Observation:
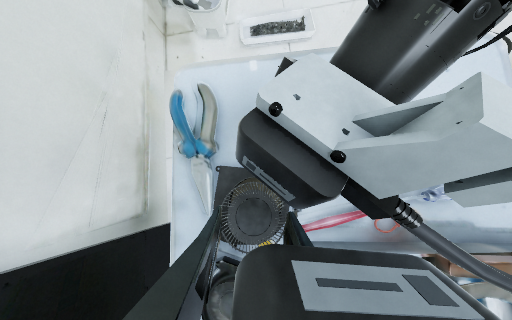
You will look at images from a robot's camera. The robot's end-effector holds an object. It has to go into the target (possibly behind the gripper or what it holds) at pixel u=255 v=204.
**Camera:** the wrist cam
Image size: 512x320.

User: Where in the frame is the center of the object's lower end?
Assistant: (253,215)

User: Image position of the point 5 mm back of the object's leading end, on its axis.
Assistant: (253,216)

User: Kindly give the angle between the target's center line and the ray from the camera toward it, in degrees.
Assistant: 11°

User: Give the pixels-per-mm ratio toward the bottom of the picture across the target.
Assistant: 0.9

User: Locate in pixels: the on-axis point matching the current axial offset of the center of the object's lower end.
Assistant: (250,211)

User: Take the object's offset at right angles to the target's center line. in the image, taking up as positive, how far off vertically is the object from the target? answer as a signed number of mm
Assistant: -3.3 mm

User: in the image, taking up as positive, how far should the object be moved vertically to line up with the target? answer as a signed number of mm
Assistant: +3.3 mm

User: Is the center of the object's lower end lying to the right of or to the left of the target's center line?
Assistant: Right

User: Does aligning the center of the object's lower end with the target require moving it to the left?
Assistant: Yes

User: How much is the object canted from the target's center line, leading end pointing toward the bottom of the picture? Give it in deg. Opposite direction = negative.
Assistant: 9

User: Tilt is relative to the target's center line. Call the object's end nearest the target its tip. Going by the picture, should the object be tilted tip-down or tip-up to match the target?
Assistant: tip-up
